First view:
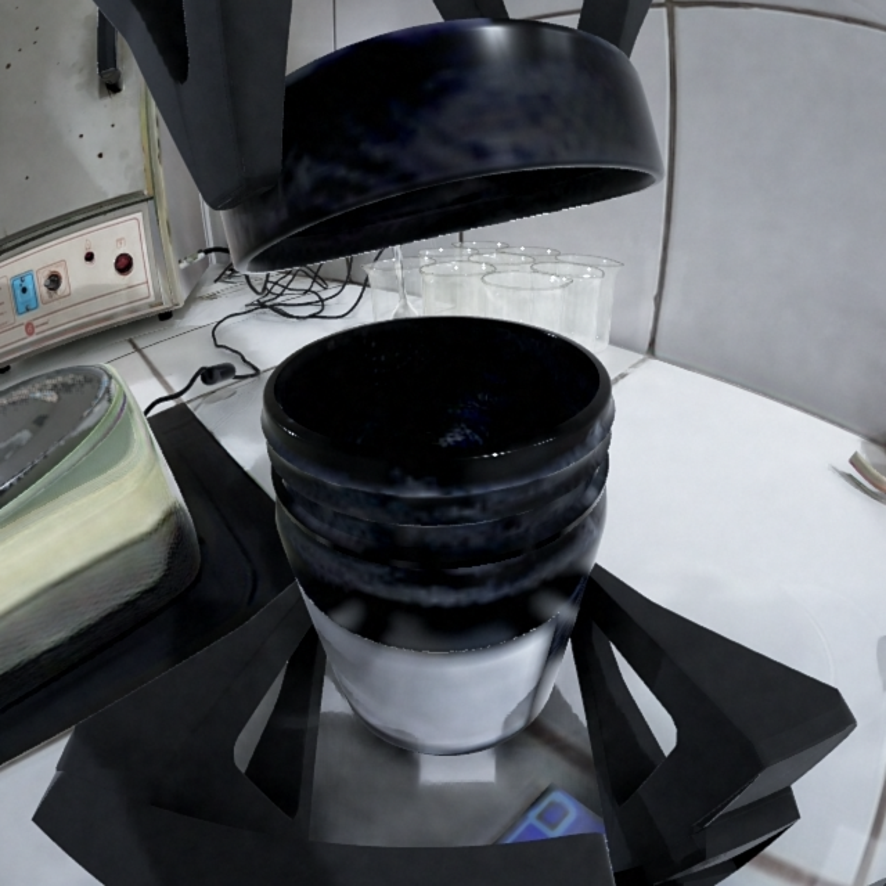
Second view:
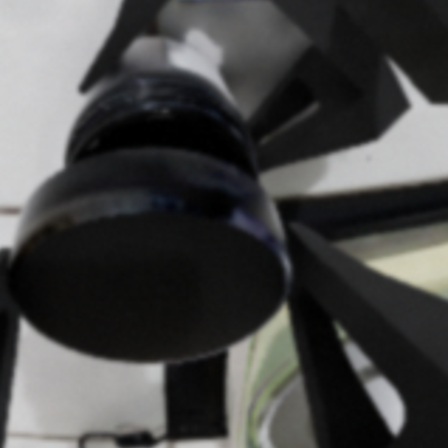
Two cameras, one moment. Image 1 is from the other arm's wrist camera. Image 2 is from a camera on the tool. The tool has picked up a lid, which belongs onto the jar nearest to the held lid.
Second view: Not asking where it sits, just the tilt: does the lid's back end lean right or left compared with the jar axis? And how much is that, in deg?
1° right
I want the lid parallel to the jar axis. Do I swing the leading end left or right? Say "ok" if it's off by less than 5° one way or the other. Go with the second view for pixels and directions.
ok
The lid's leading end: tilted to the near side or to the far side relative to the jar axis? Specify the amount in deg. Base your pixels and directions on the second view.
15° to the near side
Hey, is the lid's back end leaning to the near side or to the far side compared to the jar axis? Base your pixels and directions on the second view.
Far side
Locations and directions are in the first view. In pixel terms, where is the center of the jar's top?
[435, 361]
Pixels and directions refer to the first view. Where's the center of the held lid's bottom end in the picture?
[449, 219]
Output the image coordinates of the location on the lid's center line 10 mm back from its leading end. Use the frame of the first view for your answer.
[434, 159]
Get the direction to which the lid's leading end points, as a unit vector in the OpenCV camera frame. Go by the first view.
[0.22, 0.90, 0.36]
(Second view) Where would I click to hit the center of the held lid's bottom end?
[149, 248]
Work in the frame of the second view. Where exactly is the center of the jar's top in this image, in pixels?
[161, 204]
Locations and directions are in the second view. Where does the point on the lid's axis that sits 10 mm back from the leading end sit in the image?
[150, 280]
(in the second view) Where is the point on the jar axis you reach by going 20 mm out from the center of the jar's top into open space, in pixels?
[163, 242]
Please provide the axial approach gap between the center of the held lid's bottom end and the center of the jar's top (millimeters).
23
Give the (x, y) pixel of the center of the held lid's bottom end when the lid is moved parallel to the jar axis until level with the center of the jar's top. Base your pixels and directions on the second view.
[149, 202]
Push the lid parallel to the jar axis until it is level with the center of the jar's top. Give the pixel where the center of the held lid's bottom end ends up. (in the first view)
[452, 356]
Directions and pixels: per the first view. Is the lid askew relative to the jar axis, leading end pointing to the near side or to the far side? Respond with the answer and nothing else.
Near side
